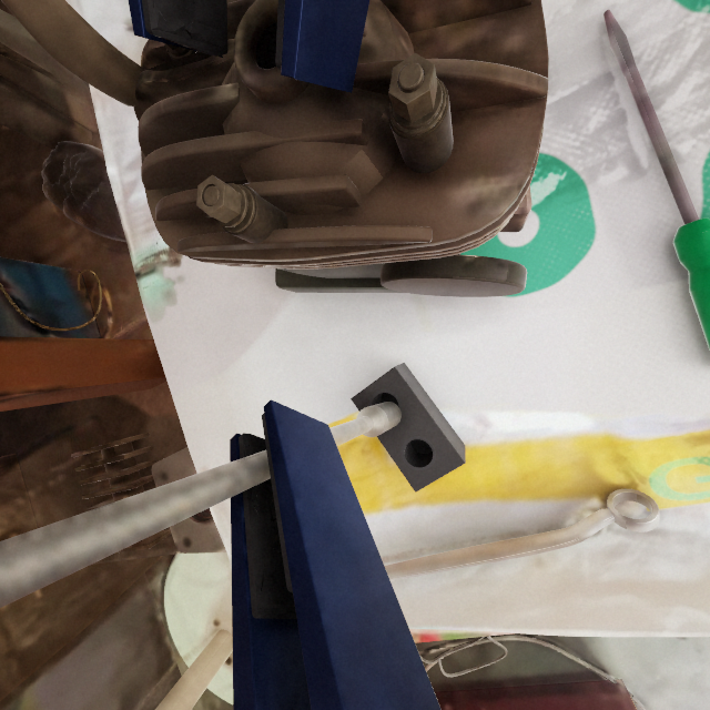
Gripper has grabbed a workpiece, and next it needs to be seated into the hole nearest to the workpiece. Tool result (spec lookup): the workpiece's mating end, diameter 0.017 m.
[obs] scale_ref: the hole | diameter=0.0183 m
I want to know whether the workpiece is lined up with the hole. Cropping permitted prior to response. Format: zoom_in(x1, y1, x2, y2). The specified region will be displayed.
zoom_in(330, 350, 450, 470)
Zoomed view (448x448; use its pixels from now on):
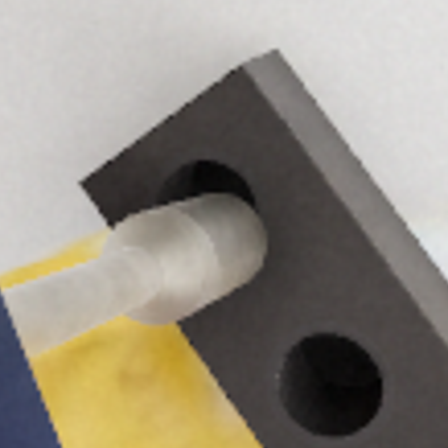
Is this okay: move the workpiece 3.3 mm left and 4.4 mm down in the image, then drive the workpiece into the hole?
No. That move goes the wrong way. Tilt the workpiece's tail end 5° right and 5° down in the image, pivoting on its leading end. Shift the workpiece 3.3 mm left and 4.4 mm up in the image. Then slide it straight in.
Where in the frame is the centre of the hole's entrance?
[205, 211]
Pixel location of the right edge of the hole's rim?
[256, 214]
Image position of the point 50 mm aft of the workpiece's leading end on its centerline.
[114, 285]
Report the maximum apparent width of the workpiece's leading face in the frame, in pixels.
98 px
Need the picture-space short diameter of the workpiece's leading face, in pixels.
91 px
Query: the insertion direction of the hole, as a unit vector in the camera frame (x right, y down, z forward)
[0.31, -0.05, 0.95]
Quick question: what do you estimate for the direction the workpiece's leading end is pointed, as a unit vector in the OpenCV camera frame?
[0.39, 0.04, 0.92]
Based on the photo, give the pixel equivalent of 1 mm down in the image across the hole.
5.6
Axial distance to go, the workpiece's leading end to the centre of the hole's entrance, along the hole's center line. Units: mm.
2.9 mm
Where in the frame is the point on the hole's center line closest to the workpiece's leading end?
[201, 214]
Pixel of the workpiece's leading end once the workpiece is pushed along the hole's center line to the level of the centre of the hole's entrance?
[223, 237]
